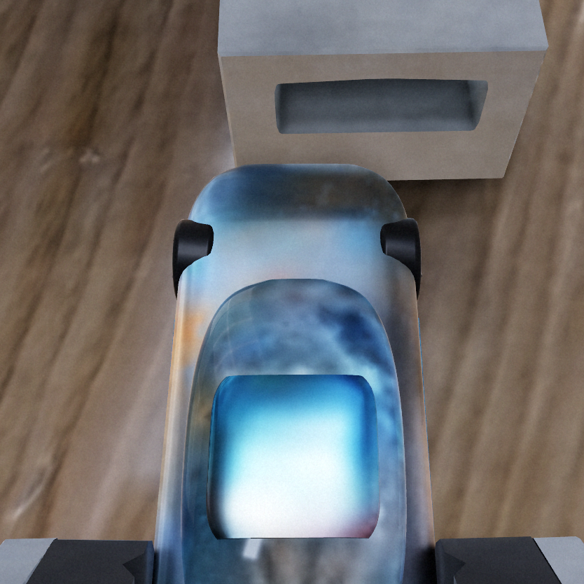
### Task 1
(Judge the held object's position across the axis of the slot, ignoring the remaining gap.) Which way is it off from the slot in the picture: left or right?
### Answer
Left
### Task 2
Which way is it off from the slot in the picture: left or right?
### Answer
Left
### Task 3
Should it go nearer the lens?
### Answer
No
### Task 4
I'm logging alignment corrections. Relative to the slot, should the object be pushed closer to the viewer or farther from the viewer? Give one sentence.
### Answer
It should be pushed farther from the viewer.
